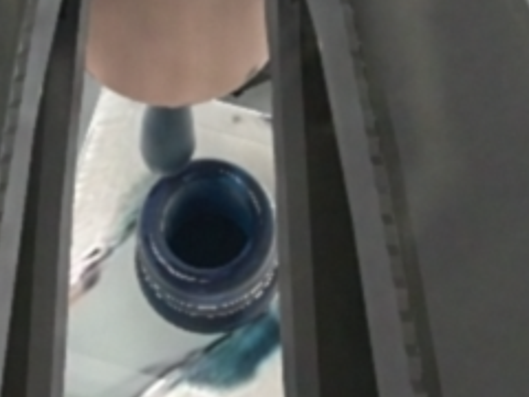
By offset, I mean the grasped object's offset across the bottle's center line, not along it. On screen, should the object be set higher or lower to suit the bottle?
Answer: lower
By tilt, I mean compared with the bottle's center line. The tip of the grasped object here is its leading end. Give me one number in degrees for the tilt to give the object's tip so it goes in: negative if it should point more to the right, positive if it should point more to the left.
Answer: -3°
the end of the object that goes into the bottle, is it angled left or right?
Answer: left
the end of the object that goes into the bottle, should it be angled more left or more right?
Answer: right
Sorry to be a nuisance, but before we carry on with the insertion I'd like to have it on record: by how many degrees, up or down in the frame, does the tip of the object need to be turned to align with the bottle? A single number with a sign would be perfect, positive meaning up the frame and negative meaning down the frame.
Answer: +8°
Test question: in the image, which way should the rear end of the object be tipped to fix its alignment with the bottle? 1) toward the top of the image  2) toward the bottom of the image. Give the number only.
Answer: 2
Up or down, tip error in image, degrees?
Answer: Down 8°
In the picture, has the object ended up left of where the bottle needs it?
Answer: Yes
